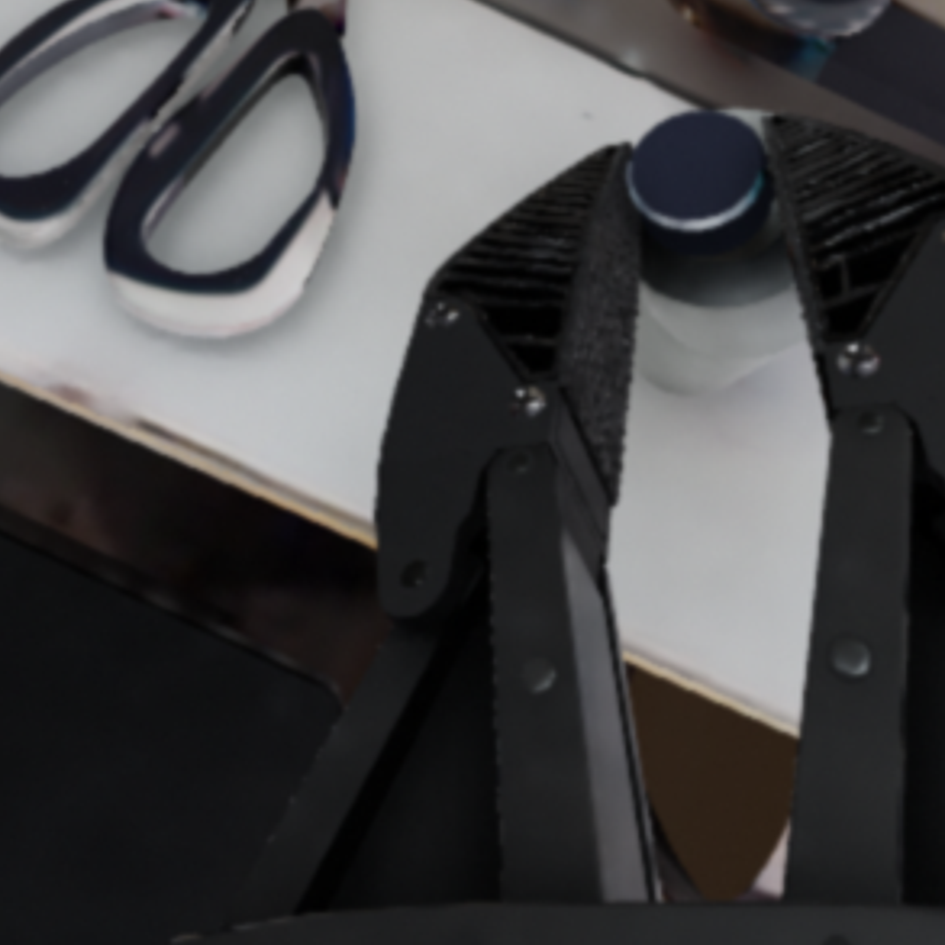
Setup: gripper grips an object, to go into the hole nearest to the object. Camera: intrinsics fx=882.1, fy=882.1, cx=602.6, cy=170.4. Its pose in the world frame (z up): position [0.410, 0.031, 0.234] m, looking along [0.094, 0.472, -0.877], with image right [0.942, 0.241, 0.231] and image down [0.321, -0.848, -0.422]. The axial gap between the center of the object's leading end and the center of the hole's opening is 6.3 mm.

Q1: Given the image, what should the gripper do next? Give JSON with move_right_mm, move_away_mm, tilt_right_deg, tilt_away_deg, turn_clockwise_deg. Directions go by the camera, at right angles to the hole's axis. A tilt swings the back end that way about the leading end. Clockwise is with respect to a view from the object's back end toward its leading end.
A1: {"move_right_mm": 3.1, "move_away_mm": 2.1, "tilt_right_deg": 0, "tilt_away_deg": 1, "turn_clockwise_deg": 0}

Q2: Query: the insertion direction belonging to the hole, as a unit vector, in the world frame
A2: [0.49, 0.00, -0.87]

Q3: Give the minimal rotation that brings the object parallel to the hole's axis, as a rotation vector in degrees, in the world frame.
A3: [-1, -1, 0]

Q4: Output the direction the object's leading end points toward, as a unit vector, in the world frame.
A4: [0.48, 0.01, -0.88]

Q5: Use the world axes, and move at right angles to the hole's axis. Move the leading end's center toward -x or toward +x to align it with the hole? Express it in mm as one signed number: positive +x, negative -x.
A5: +2

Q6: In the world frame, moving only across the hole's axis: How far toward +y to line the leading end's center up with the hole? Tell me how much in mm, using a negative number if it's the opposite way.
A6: +3

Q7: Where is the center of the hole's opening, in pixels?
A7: (723, 201)

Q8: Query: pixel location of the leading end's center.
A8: (706, 199)

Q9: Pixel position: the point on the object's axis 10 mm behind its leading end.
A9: (697, 173)

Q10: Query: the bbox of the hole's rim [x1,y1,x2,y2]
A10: [656, 145, 793, 262]

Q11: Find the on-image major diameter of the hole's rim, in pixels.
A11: 138 px

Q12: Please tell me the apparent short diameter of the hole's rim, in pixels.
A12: 116 px

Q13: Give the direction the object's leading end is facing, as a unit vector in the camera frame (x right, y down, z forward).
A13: [0.25, 0.51, 0.82]

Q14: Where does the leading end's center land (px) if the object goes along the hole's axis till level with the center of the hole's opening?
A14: (711, 215)

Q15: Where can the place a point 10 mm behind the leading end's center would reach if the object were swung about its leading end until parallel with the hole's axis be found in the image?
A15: (697, 172)
